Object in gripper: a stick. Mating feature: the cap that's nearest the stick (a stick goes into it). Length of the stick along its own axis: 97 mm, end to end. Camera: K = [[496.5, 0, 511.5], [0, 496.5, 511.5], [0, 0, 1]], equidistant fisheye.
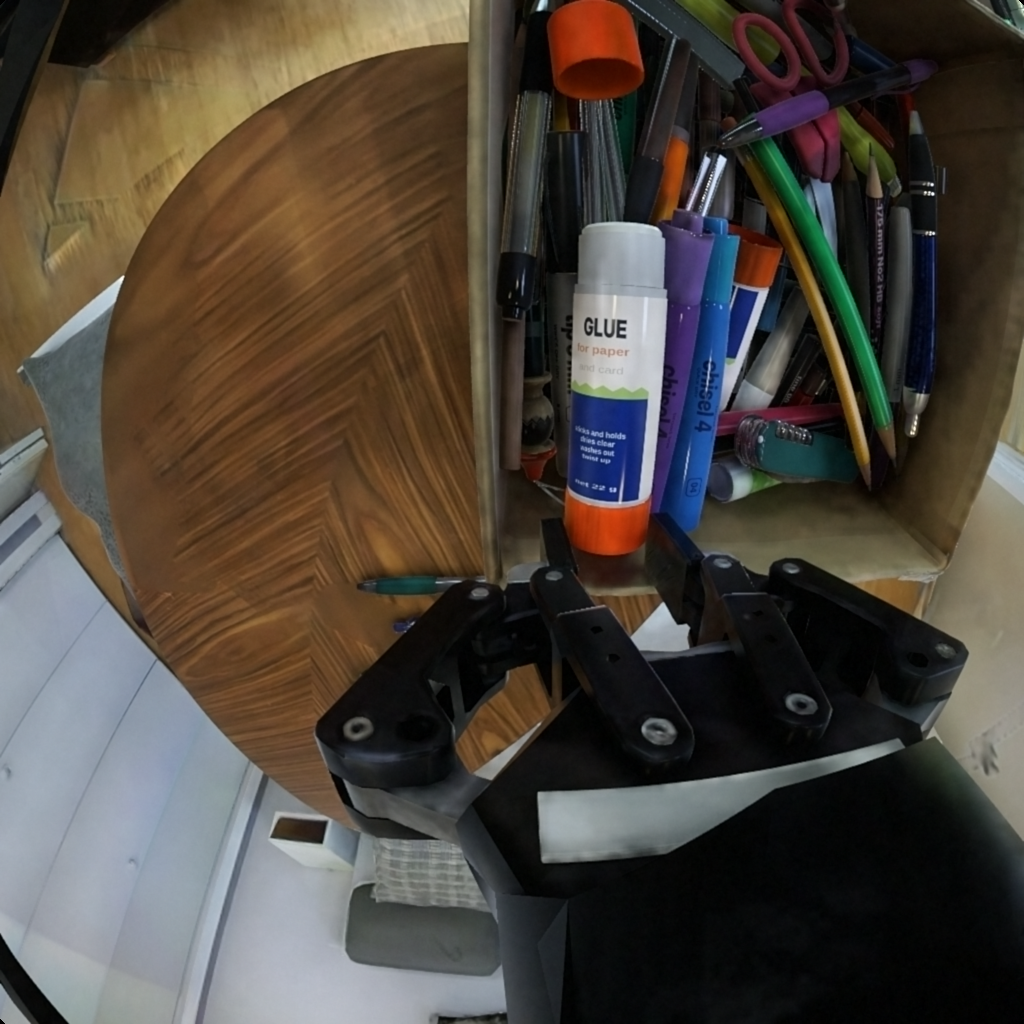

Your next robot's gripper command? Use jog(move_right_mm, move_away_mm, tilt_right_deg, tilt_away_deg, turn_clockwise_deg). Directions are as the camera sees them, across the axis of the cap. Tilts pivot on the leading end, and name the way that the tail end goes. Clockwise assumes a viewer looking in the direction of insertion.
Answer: jog(-0.1, 0.2, 6, -7, 0)
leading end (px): (621, 227)
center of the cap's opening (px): (599, 80)
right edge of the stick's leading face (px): (661, 229)
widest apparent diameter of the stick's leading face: 79 px
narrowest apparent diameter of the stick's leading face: 12 px
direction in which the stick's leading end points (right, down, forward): [-0.01, -0.92, -0.40]

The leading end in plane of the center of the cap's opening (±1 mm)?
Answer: no
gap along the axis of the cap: 0.052 m
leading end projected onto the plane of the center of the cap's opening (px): (599, 79)
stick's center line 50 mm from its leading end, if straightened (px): (636, 400)
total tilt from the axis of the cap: 10 deg
